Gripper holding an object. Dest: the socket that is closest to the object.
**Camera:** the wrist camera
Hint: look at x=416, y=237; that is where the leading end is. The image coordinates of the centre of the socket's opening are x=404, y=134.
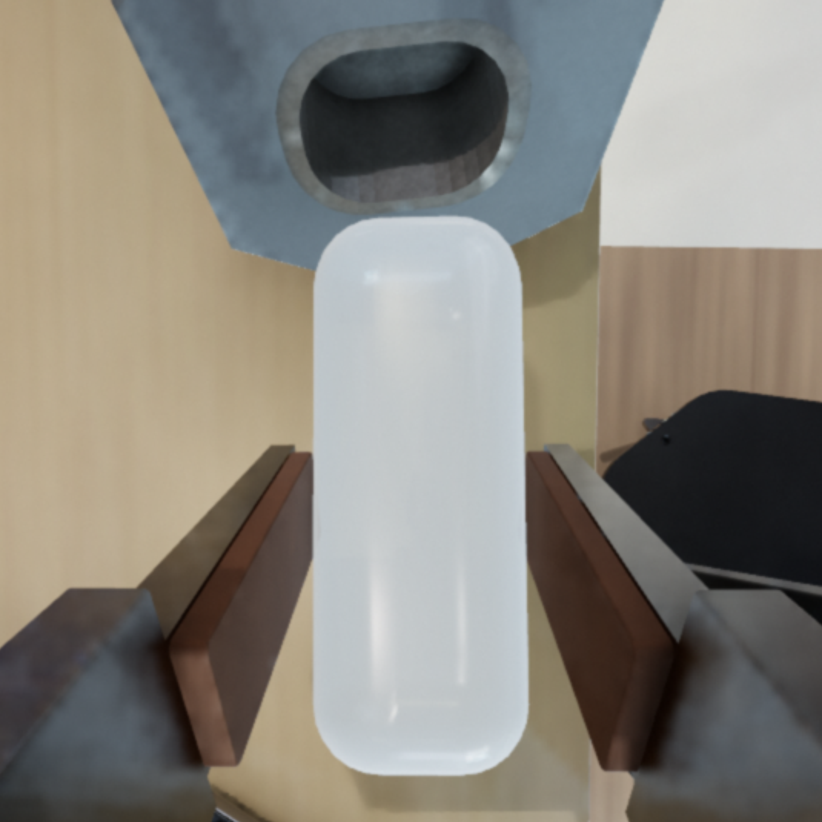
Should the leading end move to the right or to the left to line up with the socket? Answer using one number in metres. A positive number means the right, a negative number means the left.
0.0002
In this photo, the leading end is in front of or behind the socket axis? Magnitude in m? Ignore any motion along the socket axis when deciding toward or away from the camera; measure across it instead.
behind, 0.0001 m
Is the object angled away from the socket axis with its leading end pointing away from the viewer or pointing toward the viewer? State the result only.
toward
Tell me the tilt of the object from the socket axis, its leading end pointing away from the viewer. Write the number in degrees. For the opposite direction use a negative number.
-7
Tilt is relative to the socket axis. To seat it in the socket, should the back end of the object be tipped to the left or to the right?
right
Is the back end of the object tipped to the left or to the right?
left
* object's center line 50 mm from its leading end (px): x=419, y=531
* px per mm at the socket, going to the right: 5.7
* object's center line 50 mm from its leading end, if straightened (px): x=452, y=524
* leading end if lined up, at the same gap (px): x=417, y=236
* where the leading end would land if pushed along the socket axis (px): x=403, y=134
